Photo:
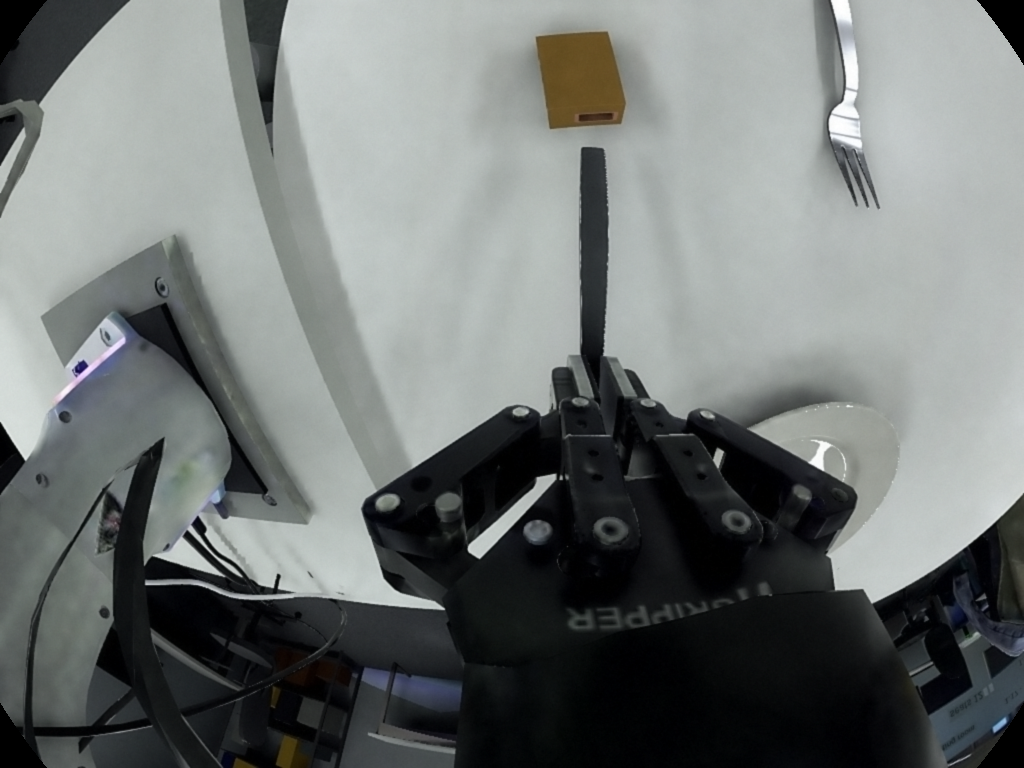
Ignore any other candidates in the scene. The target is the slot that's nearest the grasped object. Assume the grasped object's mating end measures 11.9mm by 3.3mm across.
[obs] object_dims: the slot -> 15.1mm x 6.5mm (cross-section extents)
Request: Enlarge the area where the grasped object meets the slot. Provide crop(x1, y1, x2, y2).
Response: crop(490, 70, 660, 240)
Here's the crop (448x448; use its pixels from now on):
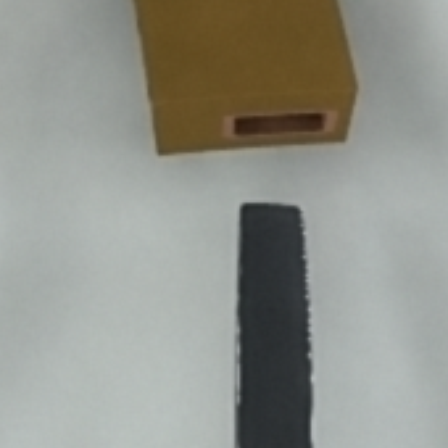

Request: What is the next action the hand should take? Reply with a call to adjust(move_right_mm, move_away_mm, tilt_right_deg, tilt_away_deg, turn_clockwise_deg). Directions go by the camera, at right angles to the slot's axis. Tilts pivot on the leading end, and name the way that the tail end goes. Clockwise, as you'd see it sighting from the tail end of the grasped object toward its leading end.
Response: adjust(3.8, -3.0, 7, 1, -5)
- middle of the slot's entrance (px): x=279, y=124
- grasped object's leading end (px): x=270, y=207
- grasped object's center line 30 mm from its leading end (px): x=274, y=377
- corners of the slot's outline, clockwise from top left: x=234, y=117, x=327, y=112, x=323, y=131, x=233, y=136
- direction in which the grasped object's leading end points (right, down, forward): [0.02, -0.99, -0.11]
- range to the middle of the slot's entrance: 19.0 cm
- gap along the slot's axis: 0.0141 m
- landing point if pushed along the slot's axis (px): x=258, y=135
